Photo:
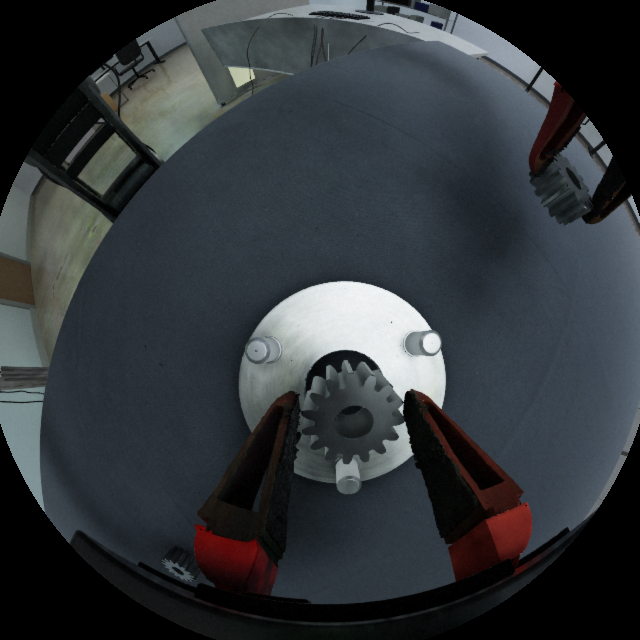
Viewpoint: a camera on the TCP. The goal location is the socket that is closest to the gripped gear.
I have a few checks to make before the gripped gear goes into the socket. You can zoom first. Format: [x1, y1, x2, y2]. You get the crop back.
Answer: [270, 290, 440, 460]
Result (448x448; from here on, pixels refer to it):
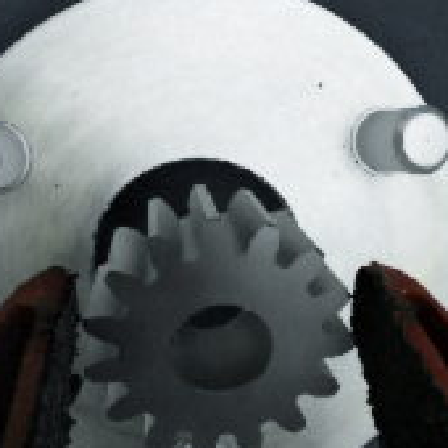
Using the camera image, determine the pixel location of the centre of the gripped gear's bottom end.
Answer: (207, 292)
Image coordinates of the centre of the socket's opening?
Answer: (198, 265)
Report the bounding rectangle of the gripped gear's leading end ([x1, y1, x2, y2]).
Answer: [96, 185, 315, 387]
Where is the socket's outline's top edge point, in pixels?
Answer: (198, 158)
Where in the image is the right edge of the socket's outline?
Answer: (304, 262)
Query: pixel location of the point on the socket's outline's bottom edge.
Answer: (196, 366)
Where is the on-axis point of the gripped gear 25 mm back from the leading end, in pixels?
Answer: (221, 350)
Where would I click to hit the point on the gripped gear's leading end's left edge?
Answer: (94, 292)
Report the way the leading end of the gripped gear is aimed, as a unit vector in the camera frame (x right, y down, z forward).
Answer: [0.03, -0.02, 1.00]
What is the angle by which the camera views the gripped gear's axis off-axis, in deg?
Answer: 22 degrees
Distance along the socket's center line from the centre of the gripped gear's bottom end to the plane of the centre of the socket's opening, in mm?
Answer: Unclear when looking along the axis: probably 17 to 32 mm. A side view would help.
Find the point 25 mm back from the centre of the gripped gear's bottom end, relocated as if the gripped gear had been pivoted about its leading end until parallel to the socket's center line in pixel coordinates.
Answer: (220, 332)
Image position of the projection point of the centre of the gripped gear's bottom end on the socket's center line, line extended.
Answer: (208, 295)
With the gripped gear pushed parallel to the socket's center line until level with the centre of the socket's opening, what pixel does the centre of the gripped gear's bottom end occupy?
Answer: (197, 263)
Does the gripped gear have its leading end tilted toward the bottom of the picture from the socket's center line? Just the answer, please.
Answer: no
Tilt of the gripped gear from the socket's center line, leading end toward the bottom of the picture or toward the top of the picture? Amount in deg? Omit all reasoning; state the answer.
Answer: up, 7 degrees
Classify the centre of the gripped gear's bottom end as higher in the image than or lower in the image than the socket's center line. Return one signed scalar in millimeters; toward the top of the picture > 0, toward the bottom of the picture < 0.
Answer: +0.5
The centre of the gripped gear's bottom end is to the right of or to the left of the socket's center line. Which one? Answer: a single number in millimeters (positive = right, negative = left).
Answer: -0.2
